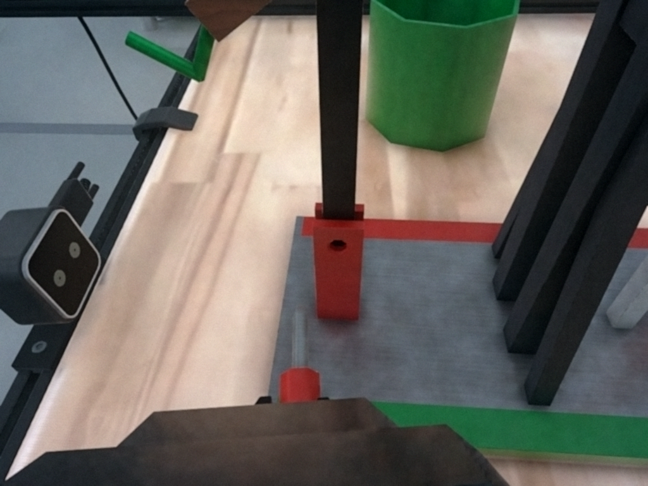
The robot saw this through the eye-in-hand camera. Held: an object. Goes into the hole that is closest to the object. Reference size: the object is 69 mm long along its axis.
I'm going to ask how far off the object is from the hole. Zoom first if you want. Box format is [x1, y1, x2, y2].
[210, 170, 420, 380]
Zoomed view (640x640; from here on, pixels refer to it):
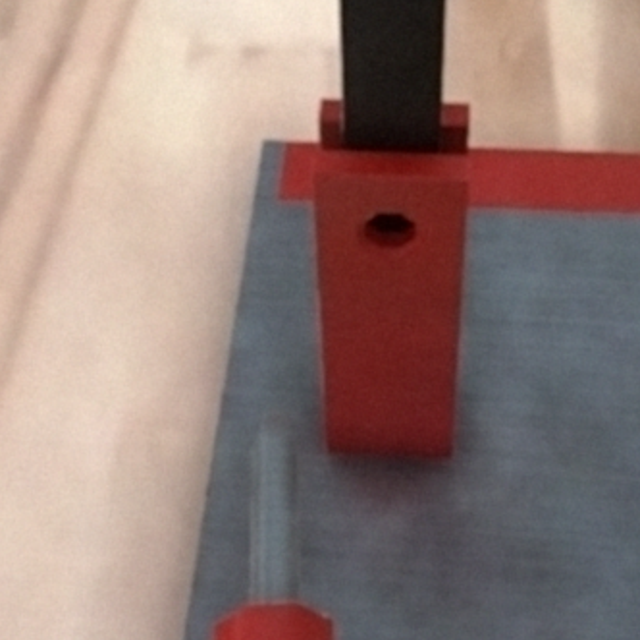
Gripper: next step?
Tilt the object's back end 6° left and 4° to the far side, pivoting on its leading end. Shift the object 13.5 mm right and 6.7 mm to the near side. Then guide it straight in.
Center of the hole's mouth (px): [389, 235]
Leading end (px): [275, 413]
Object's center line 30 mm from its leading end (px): [275, 611]
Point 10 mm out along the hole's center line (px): [386, 288]
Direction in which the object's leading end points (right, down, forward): [-0.04, -0.69, 0.72]
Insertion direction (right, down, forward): [0.07, -0.73, 0.68]
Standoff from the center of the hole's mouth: 28.3 mm
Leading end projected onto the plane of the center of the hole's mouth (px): [295, 256]
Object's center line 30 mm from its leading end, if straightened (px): [249, 618]
